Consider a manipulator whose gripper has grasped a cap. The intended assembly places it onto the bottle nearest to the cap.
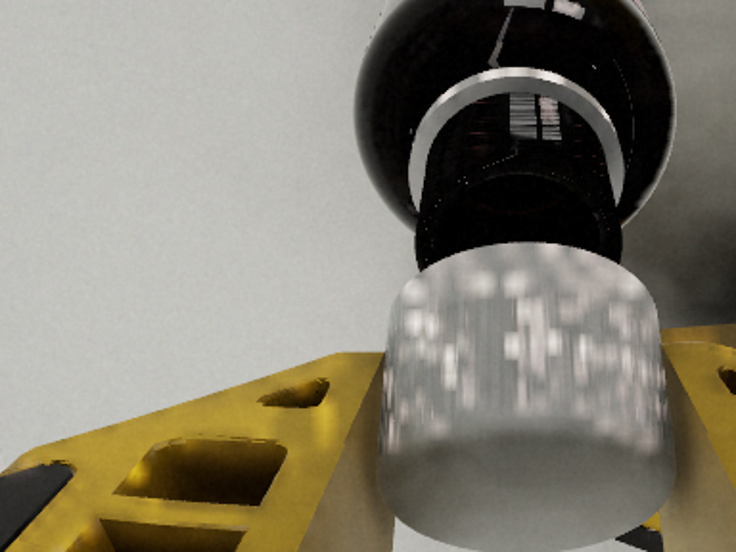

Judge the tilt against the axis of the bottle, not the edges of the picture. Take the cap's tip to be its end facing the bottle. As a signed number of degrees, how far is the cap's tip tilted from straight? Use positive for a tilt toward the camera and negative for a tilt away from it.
+18°

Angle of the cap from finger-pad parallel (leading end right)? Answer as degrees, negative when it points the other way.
0

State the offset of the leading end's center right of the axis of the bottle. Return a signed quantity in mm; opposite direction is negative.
0

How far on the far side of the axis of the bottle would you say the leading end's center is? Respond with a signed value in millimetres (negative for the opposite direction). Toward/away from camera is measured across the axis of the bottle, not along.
3

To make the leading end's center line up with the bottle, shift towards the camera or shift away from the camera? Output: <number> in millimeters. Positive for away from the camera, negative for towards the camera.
-3

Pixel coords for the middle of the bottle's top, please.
x=518, y=248

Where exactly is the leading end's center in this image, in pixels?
x=522, y=330

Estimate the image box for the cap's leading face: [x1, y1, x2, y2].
[387, 241, 656, 402]

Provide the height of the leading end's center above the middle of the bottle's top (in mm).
12 mm

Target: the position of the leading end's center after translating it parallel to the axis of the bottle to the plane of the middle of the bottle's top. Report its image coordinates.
x=520, y=269

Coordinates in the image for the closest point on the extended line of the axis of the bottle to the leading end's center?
x=520, y=308

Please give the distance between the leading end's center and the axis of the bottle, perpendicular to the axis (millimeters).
3 mm

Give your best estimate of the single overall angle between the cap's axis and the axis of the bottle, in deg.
18°
